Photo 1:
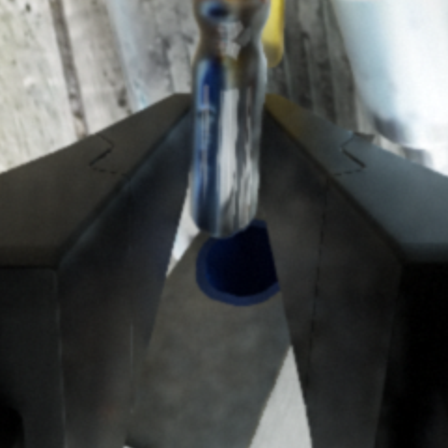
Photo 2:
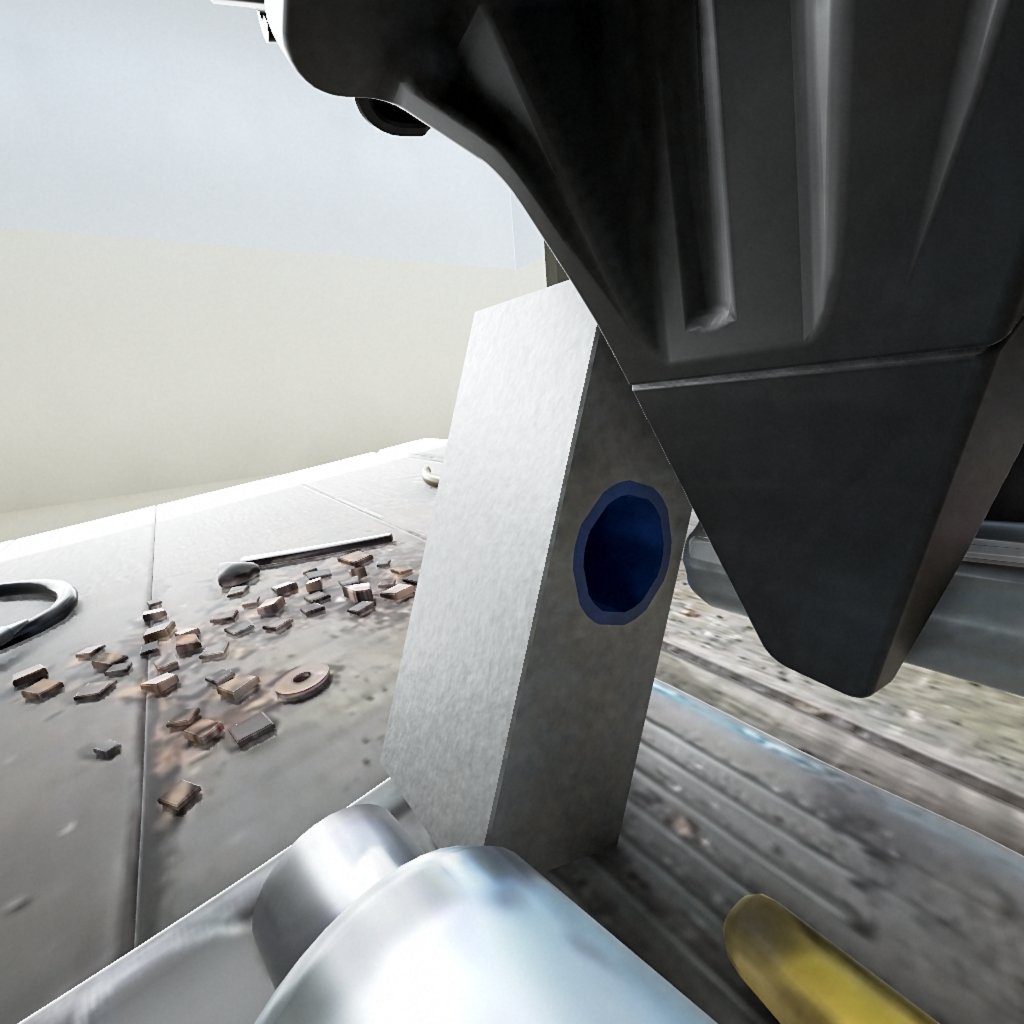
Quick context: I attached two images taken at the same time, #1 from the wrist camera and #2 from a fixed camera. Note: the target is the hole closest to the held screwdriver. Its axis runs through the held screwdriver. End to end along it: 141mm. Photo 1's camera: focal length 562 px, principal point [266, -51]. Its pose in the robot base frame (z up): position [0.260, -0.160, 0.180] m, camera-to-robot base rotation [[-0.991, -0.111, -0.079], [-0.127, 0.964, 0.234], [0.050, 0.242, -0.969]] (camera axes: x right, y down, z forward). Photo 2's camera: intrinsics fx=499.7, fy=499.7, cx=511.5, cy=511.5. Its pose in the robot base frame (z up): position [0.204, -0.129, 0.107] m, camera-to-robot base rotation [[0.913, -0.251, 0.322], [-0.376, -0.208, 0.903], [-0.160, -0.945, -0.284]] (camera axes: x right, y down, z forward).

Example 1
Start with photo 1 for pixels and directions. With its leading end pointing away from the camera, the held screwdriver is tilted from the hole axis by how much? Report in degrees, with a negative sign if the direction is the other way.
+8
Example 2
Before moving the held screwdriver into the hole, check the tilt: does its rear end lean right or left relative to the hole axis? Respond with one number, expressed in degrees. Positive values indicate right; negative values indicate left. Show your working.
Leading end at [221, 219]
50 mm back along its center line: [232, 14]
If it were straight, that would be at [187, 4]
The difference has a component of 42.2 px right
At about 5.25 px/mm, that's 42.2 / 5.25 = 8.0 mm
Its rear end leans asin(8.0 / 50) = 9° that way, so its leading end points left
Final answer: +9
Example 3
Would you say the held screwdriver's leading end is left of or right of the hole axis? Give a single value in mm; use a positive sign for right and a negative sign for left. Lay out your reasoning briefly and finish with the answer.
Leading end at [221, 219], hole at [247, 258]
Gap along the axis ≈ 12.5 mm
Pushed straight in, it lands at [228, 266]
Its miss has a component of 19.8 px left
Scale that way ≈ 4.49 px/mm
Offset = 19.8 / 4.49 = 4.4 mm
Final answer: -4.4
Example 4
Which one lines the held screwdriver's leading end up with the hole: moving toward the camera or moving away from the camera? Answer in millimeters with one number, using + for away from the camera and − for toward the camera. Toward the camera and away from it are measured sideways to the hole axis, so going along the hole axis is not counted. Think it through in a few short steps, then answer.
Photo 1: leading end at [221, 219], hole at [247, 258]
Photo 2: leading end at [708, 552], hole at [626, 554]
Let g be the gap along the axis, d the offset away from photo 1's camera, and s the offset to the right in photo 1
s ≈ -4.4 mm
In photo 1 it looks 8.4 mm out along the axis: 0.74 g + 0.68 d + 0.01 s = 8.4
In photo 2 it looks -3.5 mm across the axis (down is positive): 0.8 d + 0.6 s = -3.5
Solving: g = 12.4 mm, d = -1.1 mm
Final answer: +1.1
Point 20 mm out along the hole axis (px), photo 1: [236, 182]
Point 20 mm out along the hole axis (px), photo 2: [739, 585]
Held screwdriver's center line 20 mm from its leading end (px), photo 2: [842, 580]
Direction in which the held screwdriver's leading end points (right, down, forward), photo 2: [-0.41, -0.08, 0.91]
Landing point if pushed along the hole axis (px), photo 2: [642, 537]
